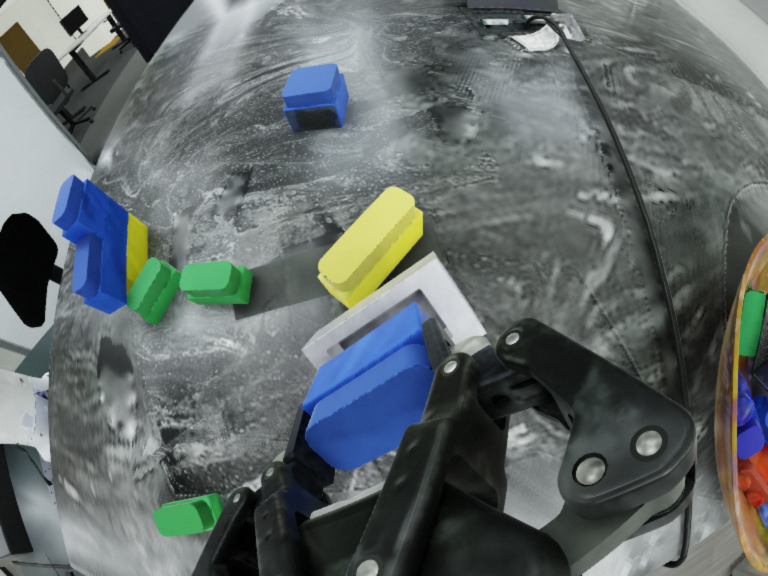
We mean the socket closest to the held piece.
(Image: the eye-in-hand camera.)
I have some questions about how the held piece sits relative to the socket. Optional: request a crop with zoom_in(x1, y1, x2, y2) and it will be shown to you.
zoom_in(280, 250, 500, 470)
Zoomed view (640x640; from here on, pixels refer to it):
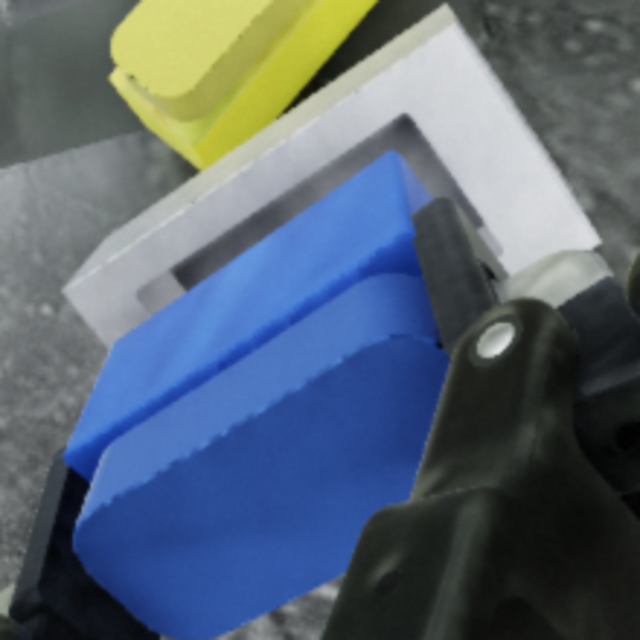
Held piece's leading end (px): (300, 317)
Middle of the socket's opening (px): (314, 275)
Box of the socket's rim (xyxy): [132, 110, 506, 418]
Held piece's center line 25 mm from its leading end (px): (294, 388)
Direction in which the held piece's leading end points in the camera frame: [0.03, -0.24, 0.97]
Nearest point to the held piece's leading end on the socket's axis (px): (306, 310)
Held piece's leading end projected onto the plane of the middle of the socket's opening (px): (308, 281)

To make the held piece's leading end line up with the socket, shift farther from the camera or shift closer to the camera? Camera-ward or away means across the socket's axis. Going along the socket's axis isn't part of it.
Closer

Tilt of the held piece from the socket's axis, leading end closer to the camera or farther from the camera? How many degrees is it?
1° closer

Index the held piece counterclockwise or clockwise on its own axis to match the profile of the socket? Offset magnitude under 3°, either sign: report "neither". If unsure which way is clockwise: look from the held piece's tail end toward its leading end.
neither

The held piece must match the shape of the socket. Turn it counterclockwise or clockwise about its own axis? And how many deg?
1° clockwise

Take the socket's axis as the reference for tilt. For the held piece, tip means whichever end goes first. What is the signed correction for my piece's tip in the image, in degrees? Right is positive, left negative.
4°

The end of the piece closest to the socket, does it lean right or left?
It leans left.
